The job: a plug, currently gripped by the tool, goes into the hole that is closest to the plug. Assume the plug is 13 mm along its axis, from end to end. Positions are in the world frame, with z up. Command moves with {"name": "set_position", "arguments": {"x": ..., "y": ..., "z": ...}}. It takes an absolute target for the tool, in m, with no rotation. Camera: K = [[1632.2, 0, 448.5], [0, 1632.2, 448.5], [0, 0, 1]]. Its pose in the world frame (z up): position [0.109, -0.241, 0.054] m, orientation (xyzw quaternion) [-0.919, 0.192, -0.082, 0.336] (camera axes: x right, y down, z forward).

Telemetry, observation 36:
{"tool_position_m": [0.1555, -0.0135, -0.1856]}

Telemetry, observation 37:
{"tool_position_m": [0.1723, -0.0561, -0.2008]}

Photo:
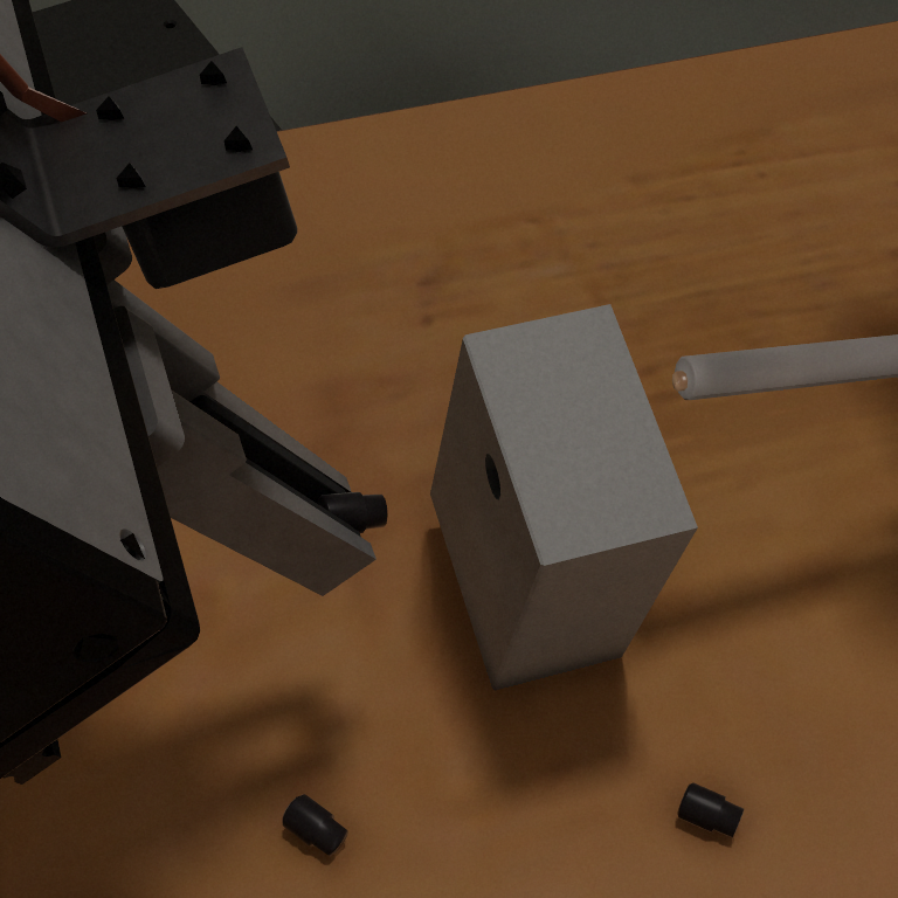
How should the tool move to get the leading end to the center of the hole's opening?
{"name": "set_position", "arguments": {"x": 0.1953, "y": -0.0581, "z": -0.1991}}
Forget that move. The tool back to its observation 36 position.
{"name": "set_position", "arguments": {"x": 0.1555, "y": -0.0135, "z": -0.1856}}
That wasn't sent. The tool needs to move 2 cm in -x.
{"name": "set_position", "arguments": {"x": 0.1523, "y": -0.0561, "z": -0.2008}}
